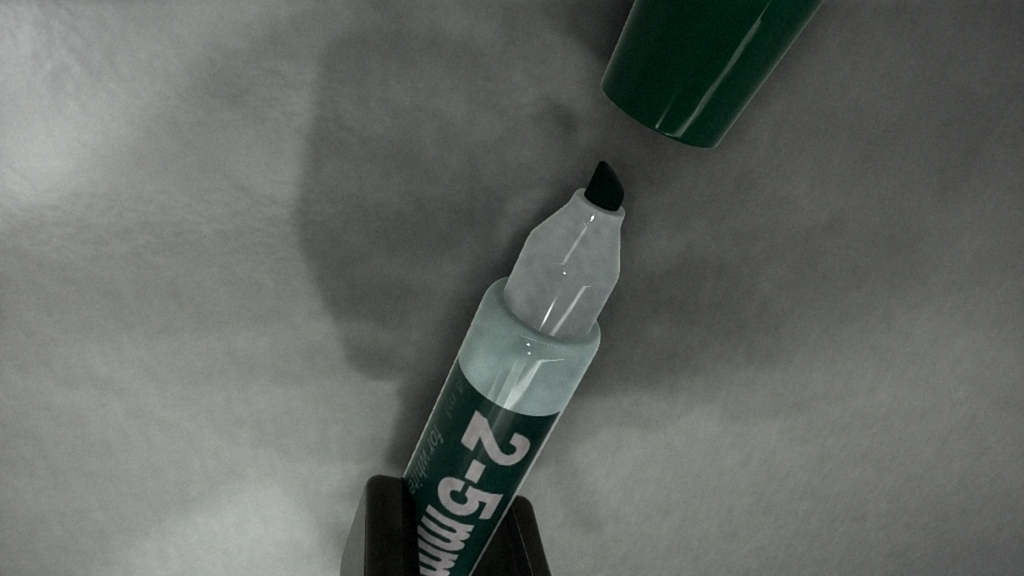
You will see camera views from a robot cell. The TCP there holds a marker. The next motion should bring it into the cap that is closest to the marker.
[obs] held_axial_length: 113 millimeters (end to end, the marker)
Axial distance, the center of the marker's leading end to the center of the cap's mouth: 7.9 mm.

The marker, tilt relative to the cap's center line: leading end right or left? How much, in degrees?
Left, 2.5 degrees
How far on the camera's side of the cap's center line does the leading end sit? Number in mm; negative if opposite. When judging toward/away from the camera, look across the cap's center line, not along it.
1
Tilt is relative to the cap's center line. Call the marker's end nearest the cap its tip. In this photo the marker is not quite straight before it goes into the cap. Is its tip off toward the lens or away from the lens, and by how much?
Away from the lens, 3.5°
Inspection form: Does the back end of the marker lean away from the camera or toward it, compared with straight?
The back end leans 3.5° toward the camera.
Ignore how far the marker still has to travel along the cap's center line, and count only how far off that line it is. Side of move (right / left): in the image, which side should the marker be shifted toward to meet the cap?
Right
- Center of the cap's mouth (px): (658, 113)
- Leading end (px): (610, 164)
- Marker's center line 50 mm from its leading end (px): (470, 448)
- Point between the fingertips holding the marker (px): (435, 525)
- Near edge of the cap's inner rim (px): (651, 127)
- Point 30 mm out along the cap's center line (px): (550, 304)
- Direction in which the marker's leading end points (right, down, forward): [0.37, -0.80, -0.47]
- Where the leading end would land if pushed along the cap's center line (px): (641, 107)
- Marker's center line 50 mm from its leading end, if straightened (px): (464, 430)
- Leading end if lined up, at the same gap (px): (626, 170)
